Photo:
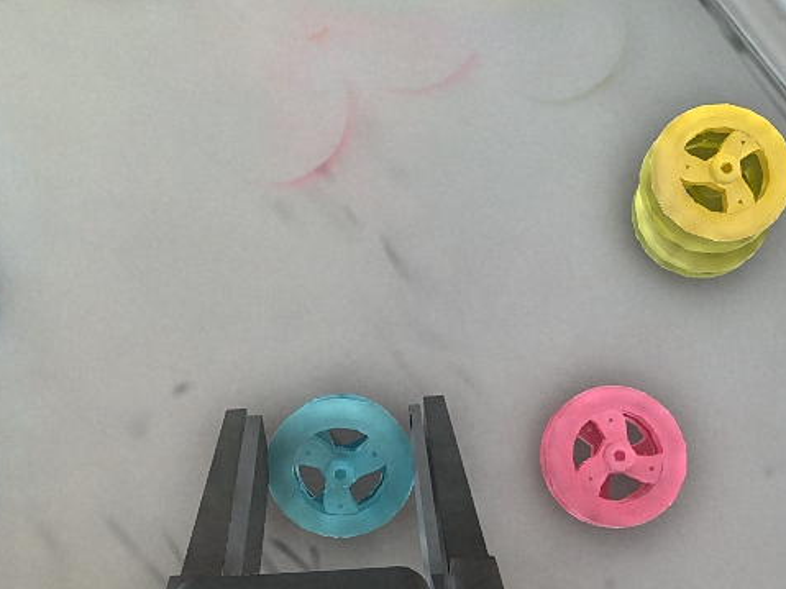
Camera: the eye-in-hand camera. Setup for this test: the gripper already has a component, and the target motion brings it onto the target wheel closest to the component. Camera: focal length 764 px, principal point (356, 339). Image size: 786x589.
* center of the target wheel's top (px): (341, 465)
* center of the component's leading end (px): (340, 463)
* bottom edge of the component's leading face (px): (341, 528)
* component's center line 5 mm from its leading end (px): (340, 474)
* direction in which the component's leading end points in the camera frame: [0.00, -0.29, 0.96]
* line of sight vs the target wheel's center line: 1.8°
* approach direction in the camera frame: [0.00, 0.14, 0.99]

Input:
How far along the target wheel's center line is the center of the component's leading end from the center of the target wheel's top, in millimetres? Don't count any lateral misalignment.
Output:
Unclear when looking along the axis: probably 0 to 14 mm. A look from the side would help.
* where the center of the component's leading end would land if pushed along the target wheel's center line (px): (341, 463)

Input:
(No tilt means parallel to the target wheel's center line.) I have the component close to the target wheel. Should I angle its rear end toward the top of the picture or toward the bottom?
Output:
Top

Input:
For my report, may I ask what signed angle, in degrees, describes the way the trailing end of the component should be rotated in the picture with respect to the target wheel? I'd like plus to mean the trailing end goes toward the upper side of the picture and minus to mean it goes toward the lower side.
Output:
+24.6°

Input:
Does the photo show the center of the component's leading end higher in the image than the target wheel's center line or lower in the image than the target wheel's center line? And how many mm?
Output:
higher, 0.5 mm

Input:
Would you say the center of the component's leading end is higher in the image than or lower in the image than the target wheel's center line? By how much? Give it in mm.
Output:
higher, 0.5 mm

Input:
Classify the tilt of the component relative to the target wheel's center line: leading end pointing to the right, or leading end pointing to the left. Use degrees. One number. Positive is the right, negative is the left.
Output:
-0.2

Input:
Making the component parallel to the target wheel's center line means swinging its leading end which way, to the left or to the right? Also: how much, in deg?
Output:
right, 0.2°
